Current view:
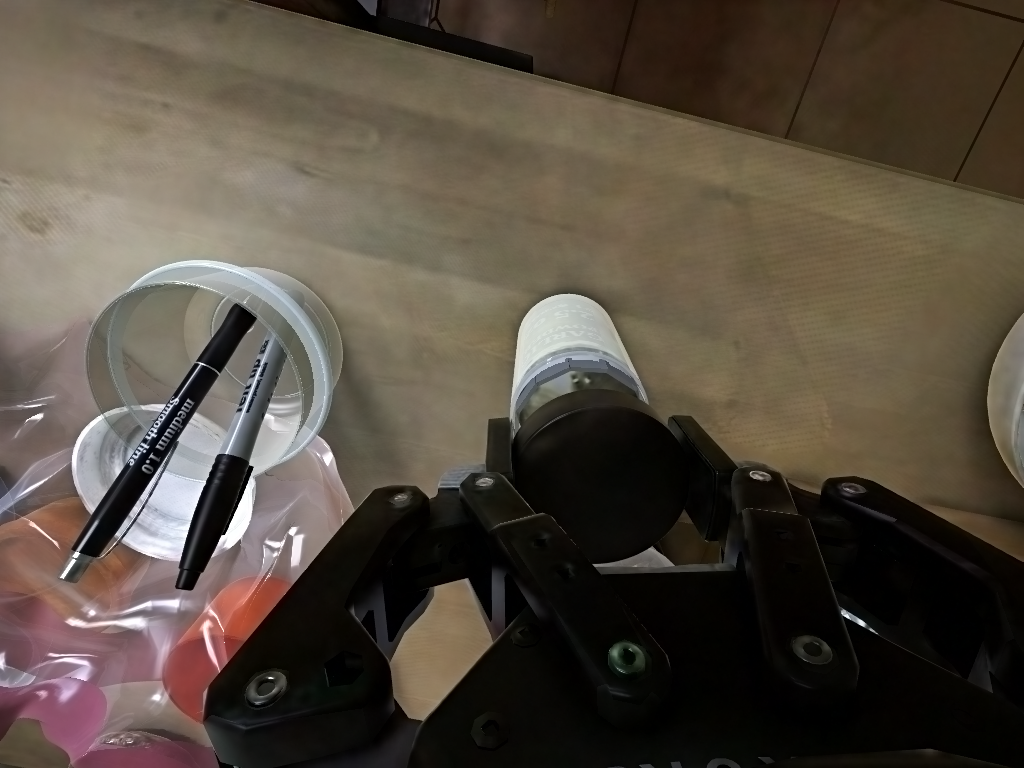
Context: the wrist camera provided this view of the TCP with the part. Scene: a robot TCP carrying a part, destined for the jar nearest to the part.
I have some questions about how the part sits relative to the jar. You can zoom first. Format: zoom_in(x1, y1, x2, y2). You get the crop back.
zoom_in(500, 310, 750, 560)
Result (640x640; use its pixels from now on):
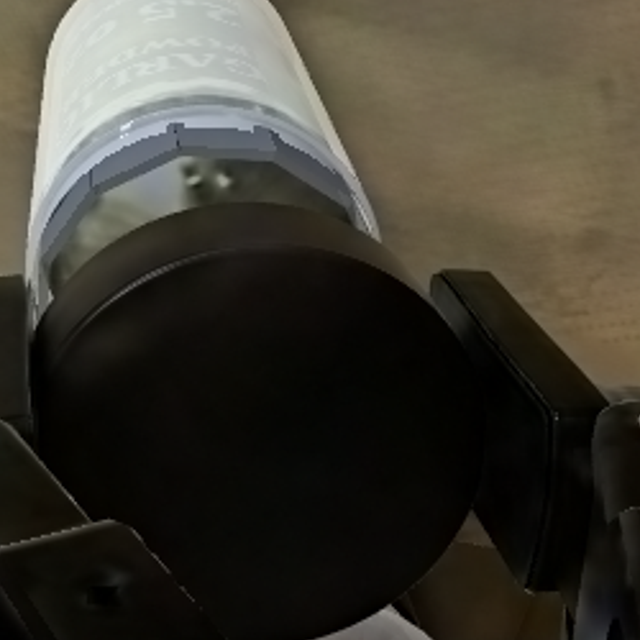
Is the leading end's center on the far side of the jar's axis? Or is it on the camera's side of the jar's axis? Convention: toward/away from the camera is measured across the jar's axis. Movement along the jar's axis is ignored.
far side
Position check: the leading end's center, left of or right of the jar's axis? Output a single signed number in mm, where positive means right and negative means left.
+0.4
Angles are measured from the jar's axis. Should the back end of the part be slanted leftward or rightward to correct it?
It should be slanted leftward.
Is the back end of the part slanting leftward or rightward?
It slants rightward.
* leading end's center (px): [235, 401]
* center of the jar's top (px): [212, 313]
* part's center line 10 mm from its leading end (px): [252, 445]
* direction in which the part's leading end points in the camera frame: [-0.04, -0.34, 0.94]
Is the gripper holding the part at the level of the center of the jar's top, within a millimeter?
no
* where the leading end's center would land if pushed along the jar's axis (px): [221, 341]
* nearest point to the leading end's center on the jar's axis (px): [225, 371]
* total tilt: 3.9°
